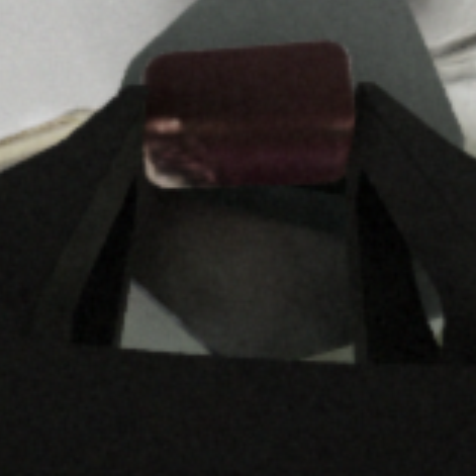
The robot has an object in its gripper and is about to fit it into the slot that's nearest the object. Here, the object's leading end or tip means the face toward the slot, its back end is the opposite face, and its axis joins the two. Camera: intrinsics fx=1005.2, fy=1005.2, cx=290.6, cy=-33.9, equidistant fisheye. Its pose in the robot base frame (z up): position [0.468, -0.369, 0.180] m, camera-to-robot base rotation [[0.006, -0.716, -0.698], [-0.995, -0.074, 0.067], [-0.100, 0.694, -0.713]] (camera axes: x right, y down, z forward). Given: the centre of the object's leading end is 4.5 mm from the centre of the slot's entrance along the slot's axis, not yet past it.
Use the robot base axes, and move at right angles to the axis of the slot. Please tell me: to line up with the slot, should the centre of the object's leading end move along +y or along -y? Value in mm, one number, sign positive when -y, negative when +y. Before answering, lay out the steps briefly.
Move right ≈ 6.7 mm, along [-0.15, -0.99, 0.08]
Move farther from the camera ≈ -1.0 mm, along [-0.01, -0.08, -1.00]
y: 6.7 × -0.99 + -1.0 × -0.08 = -6.6 mm
Answer: 6.6

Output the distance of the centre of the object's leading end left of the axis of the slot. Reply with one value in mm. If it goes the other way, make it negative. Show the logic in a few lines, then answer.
Leading end at [246, 151], slot at [281, 180]
Gap along the axis ≈ 4.5 mm
Pushed straight in, it lands at [242, 166]
Its miss has a component of 40.4 px left
Scale that way ≈ 6.0 px/mm
Offset = 40.4 / 6.0 = 6.7 mm
Answer: 6.7

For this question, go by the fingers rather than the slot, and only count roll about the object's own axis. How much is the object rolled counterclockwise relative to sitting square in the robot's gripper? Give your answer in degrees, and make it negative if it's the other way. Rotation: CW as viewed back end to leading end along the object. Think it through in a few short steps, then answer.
Across its leading end, its midline runs from [151, 155] to [341, 146]
Square in the fingers, that would run from [152, 149] to [341, 152]
So it's rolled about 4° counterclockwise
Answer: 4

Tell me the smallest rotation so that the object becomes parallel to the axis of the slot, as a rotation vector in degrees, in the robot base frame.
[1, 9, -10]

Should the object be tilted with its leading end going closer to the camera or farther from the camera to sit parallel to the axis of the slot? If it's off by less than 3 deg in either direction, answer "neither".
closer

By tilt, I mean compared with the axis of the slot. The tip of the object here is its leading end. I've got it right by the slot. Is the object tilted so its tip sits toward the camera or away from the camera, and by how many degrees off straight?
Tip away from the camera, 10°

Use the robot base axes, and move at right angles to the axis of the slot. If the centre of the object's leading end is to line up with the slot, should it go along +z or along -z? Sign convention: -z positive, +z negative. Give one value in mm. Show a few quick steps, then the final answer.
Move right ≈ 6.7 mm, along [-0.15, -0.99, 0.08]
Move farther from the camera ≈ -1.0 mm, along [-0.01, -0.08, -1.00]
z: 6.7 × 0.08 + -1.0 × -1.0 = 1.5 mm
Answer: -1.5

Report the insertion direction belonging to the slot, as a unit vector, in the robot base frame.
[-0.99, 0.15, 0.00]

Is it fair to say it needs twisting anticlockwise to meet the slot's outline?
No

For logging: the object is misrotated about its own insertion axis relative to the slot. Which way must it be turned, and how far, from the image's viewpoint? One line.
clockwise 13 degrees

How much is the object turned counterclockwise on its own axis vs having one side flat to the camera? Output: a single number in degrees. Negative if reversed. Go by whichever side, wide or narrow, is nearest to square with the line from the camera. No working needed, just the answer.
-6

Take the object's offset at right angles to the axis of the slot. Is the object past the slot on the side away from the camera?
Yes

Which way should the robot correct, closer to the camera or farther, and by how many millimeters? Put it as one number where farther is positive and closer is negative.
-1.0 mm
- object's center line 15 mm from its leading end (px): [239, 107]
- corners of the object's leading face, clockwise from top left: [152, 117], [338, 108], [344, 185], [150, 195]
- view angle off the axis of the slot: 34 deg
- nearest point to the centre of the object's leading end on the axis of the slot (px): [284, 166]
